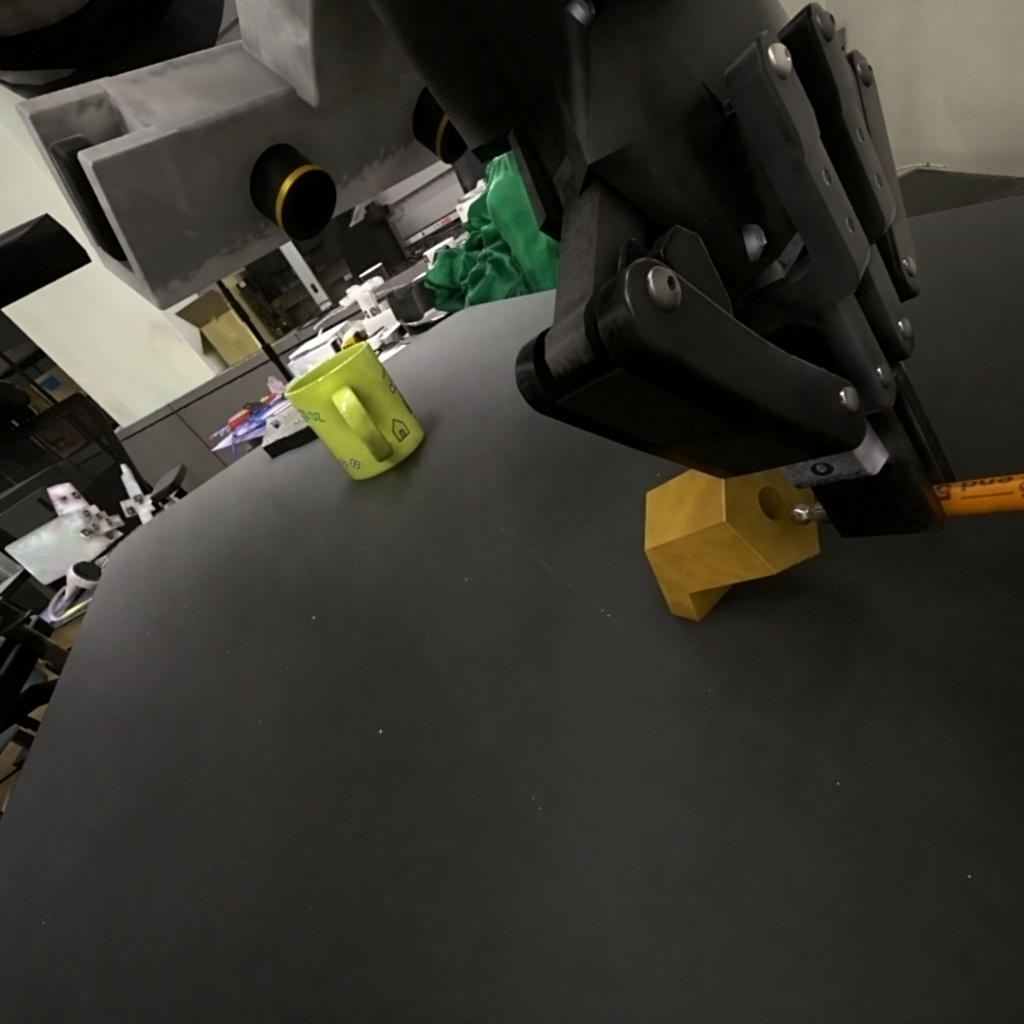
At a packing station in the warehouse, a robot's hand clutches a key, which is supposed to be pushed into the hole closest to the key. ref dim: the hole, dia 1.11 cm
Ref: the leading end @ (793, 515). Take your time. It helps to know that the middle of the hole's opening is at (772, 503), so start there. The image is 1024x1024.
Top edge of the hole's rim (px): (764, 486)
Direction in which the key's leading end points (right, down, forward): [-0.56, 0.12, 0.82]
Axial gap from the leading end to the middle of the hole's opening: 2.5 mm
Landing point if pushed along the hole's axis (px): (785, 518)
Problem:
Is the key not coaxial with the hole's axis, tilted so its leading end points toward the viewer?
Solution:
Yes
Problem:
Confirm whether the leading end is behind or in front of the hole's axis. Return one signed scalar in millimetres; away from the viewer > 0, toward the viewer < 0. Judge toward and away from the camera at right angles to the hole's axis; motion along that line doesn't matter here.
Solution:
+3.0
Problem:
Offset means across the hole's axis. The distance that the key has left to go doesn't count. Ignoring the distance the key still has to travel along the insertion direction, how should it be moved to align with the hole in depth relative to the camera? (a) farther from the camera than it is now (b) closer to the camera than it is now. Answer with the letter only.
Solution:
b
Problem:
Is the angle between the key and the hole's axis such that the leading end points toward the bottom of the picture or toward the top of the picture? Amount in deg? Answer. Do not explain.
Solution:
Up, 12°
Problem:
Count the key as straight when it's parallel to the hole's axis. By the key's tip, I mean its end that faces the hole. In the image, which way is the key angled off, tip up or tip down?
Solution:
Tip up
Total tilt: 14°
